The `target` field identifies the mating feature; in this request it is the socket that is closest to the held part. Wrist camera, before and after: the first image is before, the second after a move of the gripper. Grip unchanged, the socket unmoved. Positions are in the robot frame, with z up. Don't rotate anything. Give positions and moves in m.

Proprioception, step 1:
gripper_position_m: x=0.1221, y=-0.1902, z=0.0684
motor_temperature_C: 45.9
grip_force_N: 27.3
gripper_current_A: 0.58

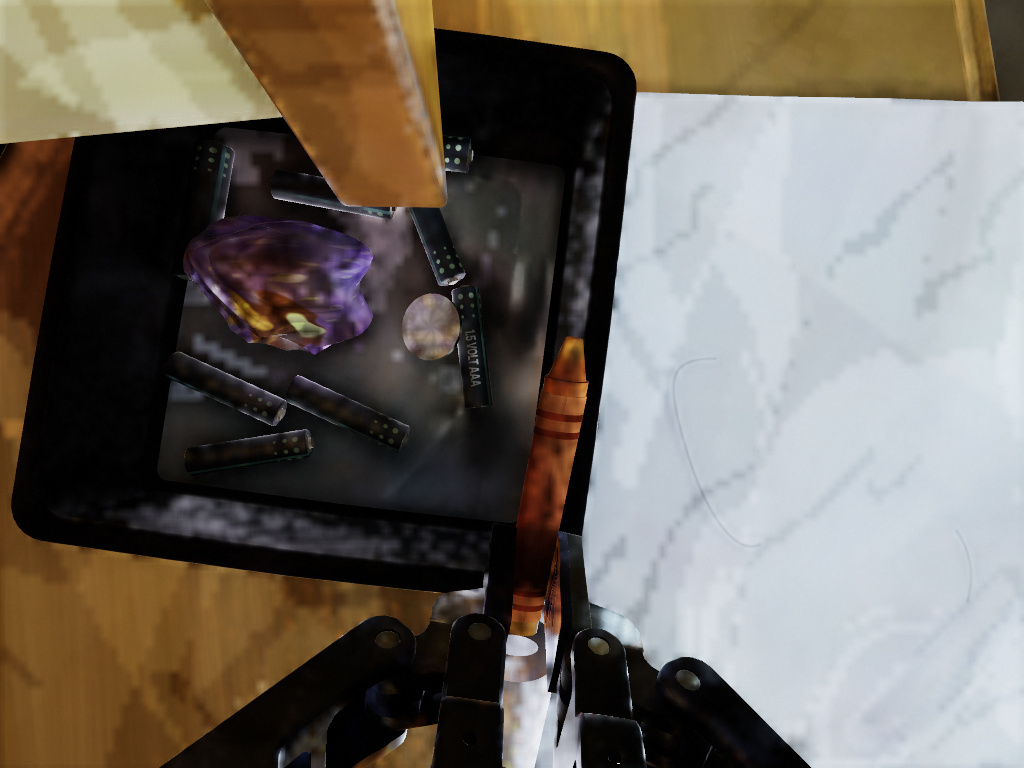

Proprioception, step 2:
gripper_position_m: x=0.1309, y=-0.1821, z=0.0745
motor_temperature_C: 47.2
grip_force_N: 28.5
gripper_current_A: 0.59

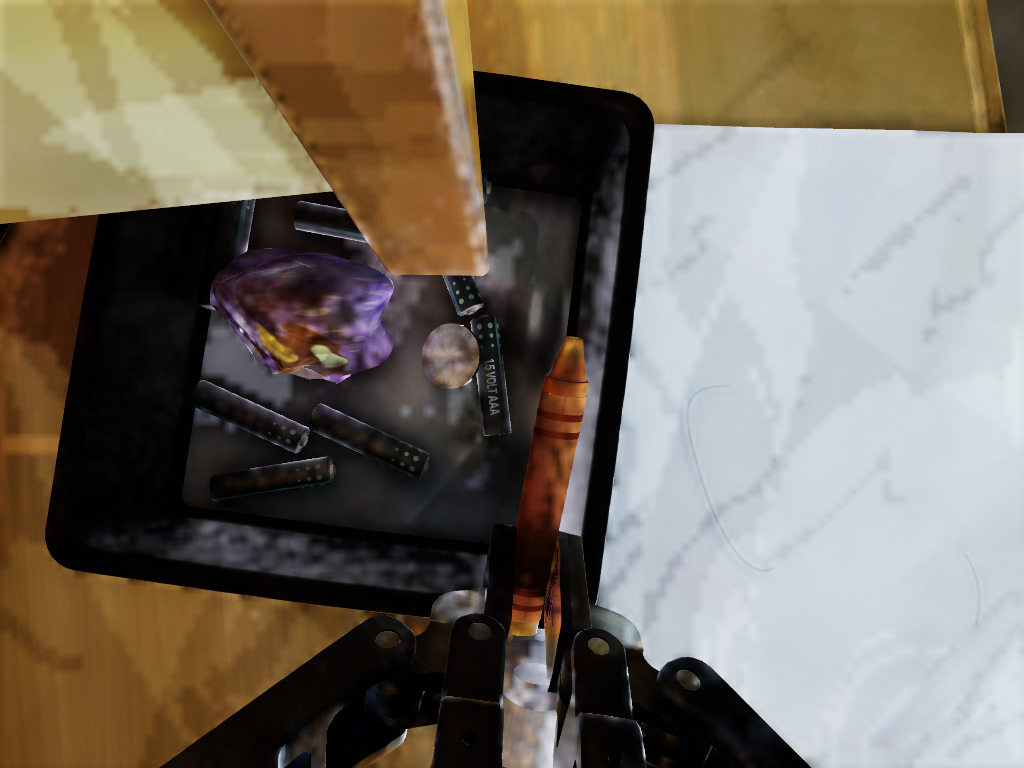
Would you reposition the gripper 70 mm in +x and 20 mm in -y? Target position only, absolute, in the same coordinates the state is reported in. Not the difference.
x=0.2009, y=-0.2021, z=0.0745
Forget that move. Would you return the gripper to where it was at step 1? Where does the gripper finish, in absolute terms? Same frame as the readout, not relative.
x=0.1221, y=-0.1902, z=0.0684
